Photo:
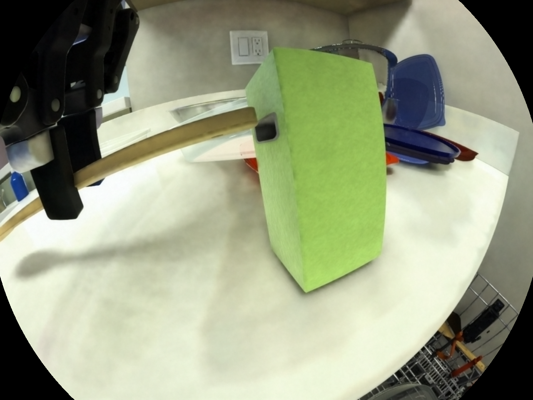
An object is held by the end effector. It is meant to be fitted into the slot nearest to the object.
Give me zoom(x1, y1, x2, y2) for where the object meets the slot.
zoom(10, 0, 310, 300)
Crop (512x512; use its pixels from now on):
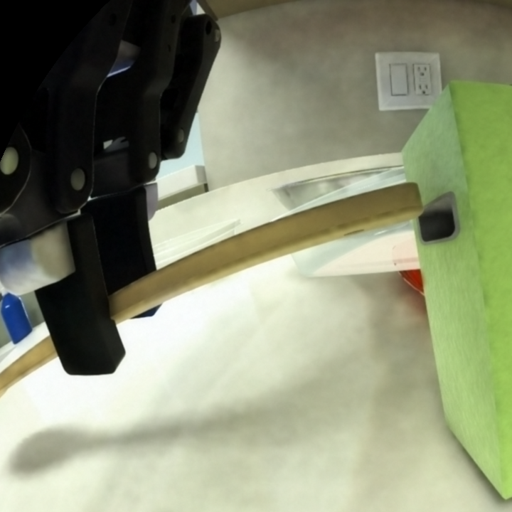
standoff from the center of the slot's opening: 4.4 mm
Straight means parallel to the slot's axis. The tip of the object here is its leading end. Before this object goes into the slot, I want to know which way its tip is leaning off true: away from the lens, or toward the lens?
Toward the lens
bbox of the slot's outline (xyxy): [417, 194, 456, 243]
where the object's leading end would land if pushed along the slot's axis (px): (436, 200)
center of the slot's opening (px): (434, 222)
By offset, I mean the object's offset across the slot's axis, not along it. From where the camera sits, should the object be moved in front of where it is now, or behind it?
behind
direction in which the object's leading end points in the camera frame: [0.95, -0.26, 0.14]
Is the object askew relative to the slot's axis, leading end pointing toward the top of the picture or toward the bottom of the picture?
up
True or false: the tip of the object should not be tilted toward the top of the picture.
True
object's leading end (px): (417, 202)
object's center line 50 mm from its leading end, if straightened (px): (193, 252)
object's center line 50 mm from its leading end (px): (206, 266)
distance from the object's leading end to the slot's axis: 6.3 mm
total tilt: 7 deg
